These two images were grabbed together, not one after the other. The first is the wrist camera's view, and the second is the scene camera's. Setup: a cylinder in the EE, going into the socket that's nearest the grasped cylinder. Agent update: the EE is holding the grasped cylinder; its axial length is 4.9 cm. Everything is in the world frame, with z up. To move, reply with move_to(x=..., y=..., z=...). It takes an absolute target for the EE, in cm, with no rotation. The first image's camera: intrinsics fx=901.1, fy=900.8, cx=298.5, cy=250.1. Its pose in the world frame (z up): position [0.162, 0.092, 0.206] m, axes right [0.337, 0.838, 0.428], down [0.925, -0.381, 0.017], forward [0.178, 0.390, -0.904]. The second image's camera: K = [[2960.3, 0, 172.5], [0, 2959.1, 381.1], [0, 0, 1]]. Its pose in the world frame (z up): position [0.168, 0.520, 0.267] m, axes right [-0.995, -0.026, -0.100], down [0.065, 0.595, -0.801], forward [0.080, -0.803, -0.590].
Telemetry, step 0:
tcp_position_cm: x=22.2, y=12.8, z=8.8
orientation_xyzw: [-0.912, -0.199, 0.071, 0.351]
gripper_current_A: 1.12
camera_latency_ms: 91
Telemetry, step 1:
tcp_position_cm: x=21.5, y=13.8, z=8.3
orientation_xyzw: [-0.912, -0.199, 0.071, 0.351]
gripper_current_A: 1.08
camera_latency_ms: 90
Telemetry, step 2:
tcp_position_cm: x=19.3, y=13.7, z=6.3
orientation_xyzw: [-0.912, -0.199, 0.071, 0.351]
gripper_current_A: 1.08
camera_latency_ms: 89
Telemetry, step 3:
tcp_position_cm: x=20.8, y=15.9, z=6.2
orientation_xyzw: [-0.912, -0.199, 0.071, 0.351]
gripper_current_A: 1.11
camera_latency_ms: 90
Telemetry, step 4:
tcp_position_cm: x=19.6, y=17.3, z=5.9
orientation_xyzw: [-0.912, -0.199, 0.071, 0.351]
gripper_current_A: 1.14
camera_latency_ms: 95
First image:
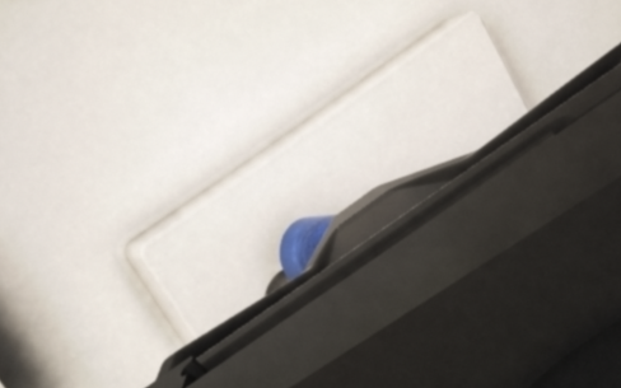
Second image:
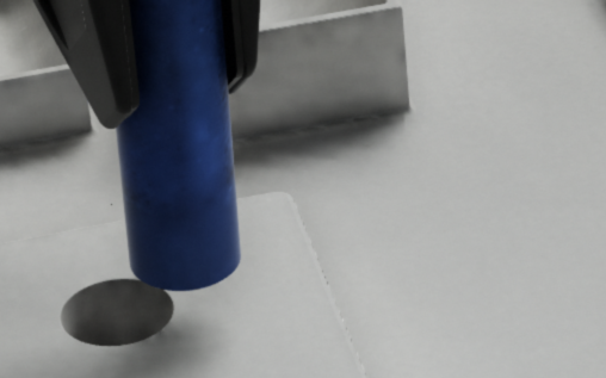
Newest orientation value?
[-0.912, -0.199, 0.071, 0.351]

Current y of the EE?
17.3 cm

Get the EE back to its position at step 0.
move_to(x=22.2, y=12.8, z=8.8)

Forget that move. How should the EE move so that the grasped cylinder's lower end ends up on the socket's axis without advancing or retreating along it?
move_to(x=20.7, y=17.0, z=5.9)
